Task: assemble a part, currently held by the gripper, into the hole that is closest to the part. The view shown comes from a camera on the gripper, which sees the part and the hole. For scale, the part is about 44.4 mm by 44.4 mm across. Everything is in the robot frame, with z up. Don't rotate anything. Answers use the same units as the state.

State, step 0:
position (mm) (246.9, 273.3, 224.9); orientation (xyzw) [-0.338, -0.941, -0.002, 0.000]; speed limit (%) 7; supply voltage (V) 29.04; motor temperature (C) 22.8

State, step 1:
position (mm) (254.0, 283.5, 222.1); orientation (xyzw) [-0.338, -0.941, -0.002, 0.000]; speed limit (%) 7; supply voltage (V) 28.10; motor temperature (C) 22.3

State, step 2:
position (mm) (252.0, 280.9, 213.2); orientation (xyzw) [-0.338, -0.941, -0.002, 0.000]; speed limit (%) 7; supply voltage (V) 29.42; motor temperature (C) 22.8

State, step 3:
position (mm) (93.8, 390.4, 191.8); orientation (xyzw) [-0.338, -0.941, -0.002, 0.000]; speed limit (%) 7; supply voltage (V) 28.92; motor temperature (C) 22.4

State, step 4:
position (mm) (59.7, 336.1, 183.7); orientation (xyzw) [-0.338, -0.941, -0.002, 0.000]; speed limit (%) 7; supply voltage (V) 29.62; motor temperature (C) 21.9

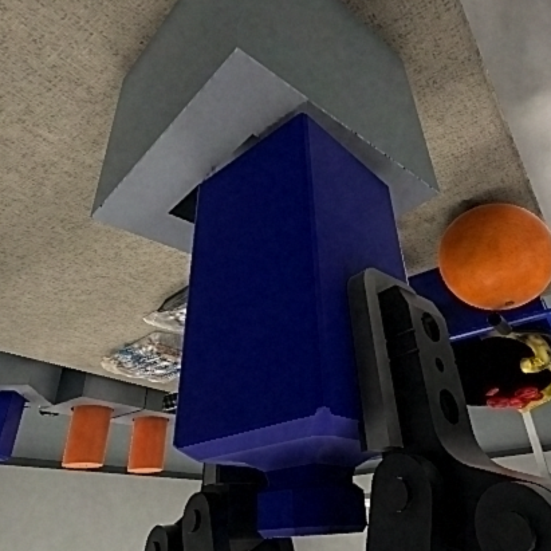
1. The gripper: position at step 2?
(252.0, 280.9, 213.2)
